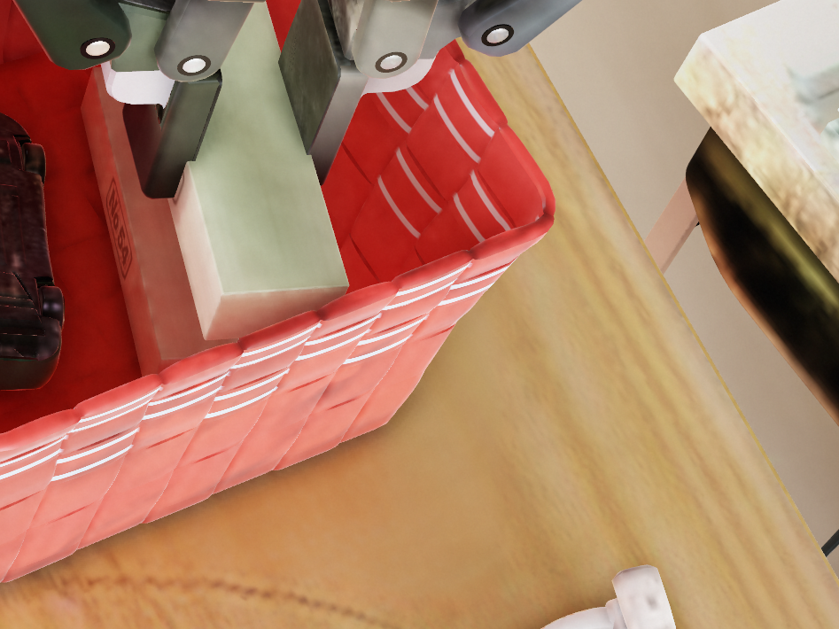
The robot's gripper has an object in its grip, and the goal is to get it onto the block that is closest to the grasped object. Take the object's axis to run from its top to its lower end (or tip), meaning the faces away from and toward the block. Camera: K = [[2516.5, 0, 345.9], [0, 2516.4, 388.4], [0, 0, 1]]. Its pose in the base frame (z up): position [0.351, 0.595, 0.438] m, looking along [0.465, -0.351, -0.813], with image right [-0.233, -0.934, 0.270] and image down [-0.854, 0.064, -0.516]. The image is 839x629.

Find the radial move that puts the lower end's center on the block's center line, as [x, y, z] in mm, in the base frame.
[24.7, -8.6, 0.0]
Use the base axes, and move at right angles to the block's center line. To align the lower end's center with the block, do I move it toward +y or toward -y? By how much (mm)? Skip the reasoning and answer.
-y, 9 mm
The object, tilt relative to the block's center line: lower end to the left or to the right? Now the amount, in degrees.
Right, 1°
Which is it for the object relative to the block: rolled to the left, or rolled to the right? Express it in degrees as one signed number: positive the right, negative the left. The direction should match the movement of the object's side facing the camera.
1
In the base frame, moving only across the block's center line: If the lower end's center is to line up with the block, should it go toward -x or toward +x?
+x
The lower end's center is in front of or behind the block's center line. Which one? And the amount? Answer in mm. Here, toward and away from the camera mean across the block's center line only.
In front, 26 mm
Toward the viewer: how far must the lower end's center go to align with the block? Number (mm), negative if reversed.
-26
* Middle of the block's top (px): [183, 205]
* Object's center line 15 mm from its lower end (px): [238, 120]
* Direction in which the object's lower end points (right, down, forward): [-0.26, 0.52, 0.81]
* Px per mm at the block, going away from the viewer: 3.8
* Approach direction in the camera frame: [-0.27, 0.52, 0.81]
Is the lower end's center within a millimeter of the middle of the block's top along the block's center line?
No
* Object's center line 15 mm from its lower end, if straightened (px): [239, 121]
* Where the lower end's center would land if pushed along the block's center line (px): [167, 306]
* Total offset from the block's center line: 26 mm
